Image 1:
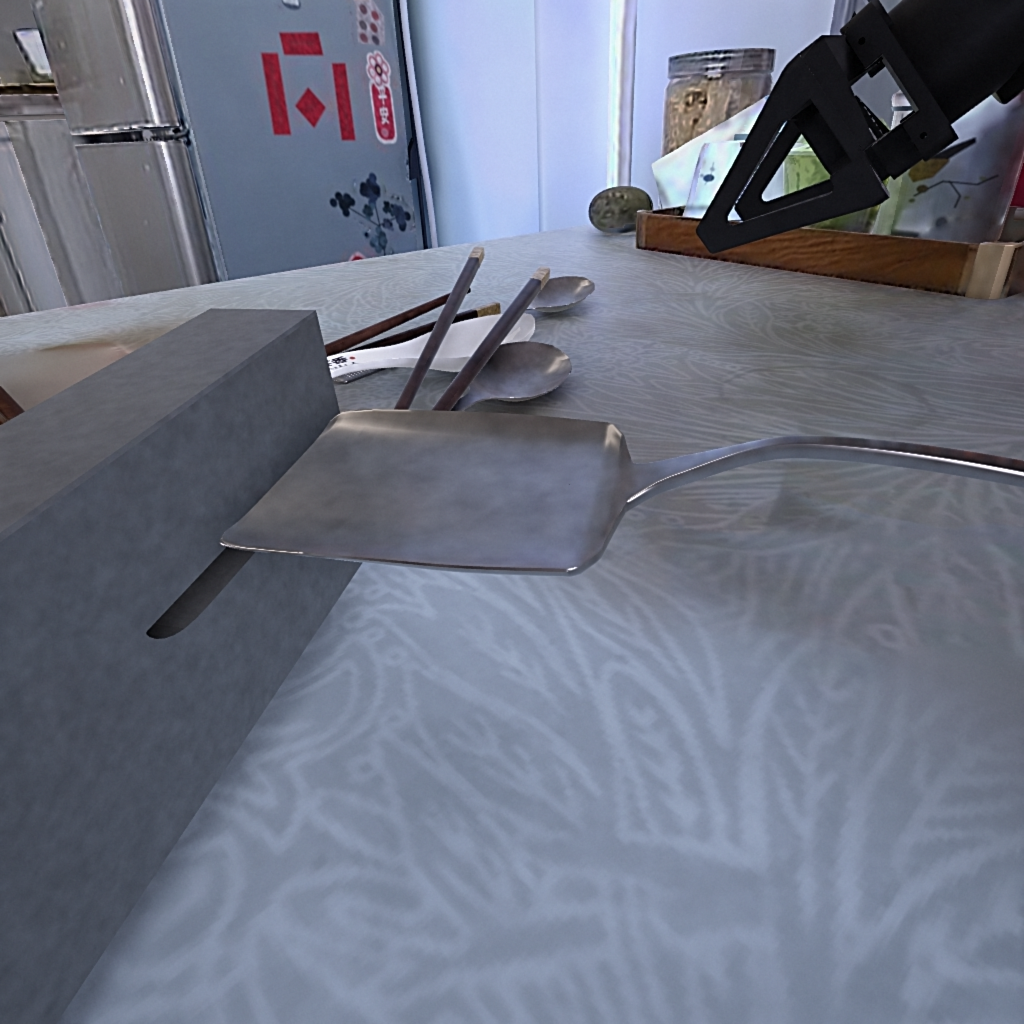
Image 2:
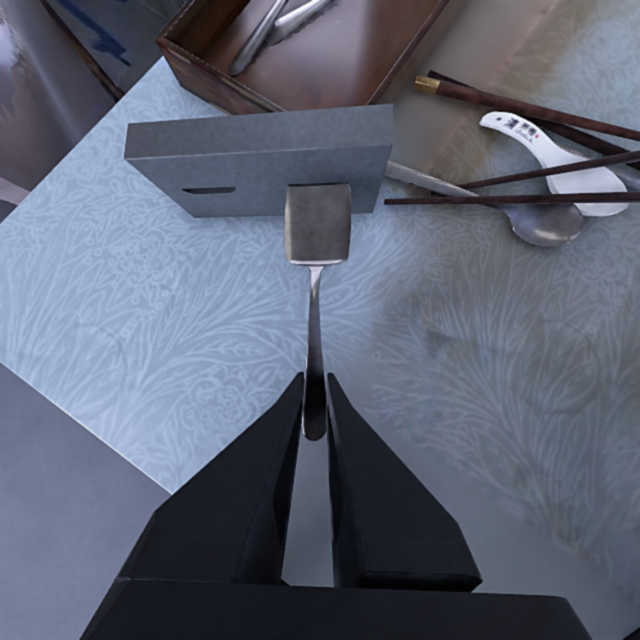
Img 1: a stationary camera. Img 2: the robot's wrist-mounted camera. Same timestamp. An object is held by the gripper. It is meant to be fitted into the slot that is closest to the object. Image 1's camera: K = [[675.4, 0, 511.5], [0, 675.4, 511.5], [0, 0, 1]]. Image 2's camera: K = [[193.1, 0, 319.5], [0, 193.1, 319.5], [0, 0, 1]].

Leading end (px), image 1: x=284, y=473
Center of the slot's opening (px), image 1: x=235, y=556
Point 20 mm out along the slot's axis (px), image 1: x=344, y=569
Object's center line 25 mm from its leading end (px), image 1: x=442, y=482
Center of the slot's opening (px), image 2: x=318, y=186
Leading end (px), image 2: x=317, y=185
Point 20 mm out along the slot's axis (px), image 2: x=317, y=213
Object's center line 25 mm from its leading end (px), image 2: x=317, y=224
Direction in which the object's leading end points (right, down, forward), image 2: [0.01, -0.99, 0.10]
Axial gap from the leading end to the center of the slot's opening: 13.0 mm
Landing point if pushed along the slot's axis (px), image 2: x=318, y=165
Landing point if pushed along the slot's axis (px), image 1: x=210, y=467

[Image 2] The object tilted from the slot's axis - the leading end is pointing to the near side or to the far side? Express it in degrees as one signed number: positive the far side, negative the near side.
1

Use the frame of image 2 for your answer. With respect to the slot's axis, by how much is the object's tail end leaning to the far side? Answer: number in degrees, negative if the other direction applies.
-1

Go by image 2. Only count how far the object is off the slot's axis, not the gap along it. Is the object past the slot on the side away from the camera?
No

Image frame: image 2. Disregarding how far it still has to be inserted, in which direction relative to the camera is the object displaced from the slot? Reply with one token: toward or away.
toward

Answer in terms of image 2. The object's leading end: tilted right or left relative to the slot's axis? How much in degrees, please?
1° left

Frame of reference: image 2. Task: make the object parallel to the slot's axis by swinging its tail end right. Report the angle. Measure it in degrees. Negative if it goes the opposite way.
-1

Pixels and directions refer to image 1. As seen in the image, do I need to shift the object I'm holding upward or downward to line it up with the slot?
downward

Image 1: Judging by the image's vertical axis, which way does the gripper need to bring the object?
Down

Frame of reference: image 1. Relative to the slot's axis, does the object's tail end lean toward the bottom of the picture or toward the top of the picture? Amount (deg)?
1° up

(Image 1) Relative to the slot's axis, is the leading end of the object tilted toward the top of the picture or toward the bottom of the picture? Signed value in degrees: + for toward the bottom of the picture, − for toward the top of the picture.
1
